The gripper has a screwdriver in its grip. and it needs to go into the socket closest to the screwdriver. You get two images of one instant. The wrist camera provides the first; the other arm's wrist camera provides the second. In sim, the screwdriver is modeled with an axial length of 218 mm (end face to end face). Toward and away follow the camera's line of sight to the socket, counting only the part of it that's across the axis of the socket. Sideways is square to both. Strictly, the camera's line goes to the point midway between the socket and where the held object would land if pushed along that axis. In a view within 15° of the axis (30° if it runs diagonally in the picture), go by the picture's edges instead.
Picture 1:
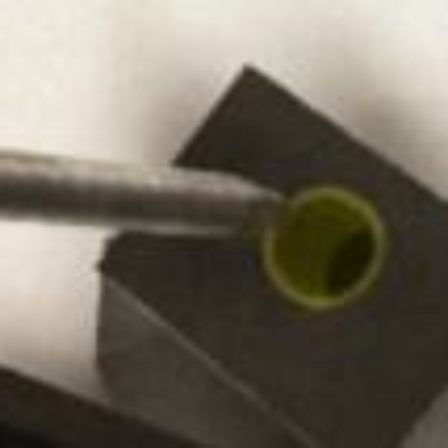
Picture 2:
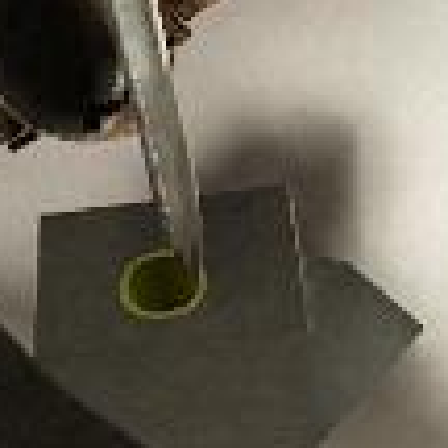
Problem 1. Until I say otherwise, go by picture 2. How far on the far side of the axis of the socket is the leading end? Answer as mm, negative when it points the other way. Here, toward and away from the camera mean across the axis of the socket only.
-1.3

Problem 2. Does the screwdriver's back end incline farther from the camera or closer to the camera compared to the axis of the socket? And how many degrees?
farther, 10°

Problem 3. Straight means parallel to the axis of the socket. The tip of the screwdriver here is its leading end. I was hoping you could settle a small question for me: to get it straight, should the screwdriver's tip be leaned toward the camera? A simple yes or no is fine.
No

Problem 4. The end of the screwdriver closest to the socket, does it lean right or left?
It leans right.

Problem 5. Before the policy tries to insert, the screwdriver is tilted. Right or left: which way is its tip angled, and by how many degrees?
Right, 3 degrees
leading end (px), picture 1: [293, 212]
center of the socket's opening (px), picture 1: [323, 247]
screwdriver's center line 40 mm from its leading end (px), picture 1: [91, 193]
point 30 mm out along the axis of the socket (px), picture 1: [196, 174]
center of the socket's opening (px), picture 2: [163, 283]
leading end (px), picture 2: [194, 282]
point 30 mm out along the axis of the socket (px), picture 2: [134, 114]
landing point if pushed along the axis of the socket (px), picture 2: [195, 285]
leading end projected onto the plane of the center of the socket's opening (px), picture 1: [296, 214]

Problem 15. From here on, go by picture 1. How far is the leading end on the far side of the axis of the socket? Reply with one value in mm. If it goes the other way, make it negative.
4.0

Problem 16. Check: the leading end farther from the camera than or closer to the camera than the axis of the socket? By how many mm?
farther, 4.0 mm
